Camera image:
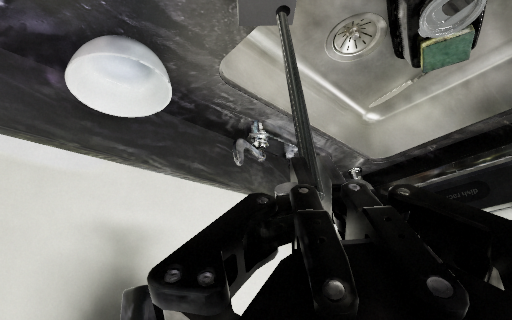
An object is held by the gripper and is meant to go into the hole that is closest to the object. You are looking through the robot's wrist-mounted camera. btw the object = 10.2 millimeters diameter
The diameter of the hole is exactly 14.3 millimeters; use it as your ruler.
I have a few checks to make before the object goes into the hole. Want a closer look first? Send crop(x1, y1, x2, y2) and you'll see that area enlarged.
crop(220, 0, 320, 100)
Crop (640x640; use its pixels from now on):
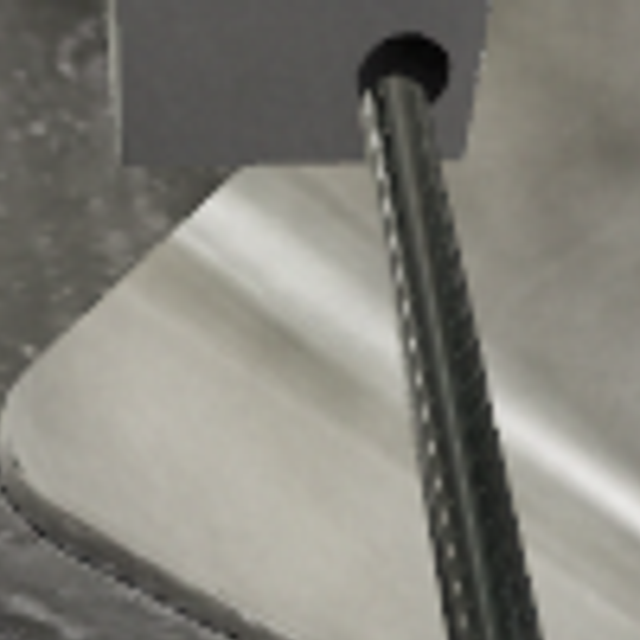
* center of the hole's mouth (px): (403, 76)
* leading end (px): (394, 109)
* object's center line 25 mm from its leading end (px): (408, 187)
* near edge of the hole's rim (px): (396, 35)
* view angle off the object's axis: 25°
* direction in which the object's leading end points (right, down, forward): [-0.03, -0.75, 0.66]
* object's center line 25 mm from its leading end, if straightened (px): (414, 226)
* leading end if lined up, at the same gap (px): (406, 94)
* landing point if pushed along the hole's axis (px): (391, 92)

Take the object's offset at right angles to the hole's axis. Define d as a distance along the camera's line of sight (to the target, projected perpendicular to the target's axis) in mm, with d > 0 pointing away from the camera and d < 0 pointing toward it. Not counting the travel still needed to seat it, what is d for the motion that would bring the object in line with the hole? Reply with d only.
-2.2

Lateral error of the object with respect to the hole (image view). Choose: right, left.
Left

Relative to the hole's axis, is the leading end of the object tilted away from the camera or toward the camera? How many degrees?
15° away
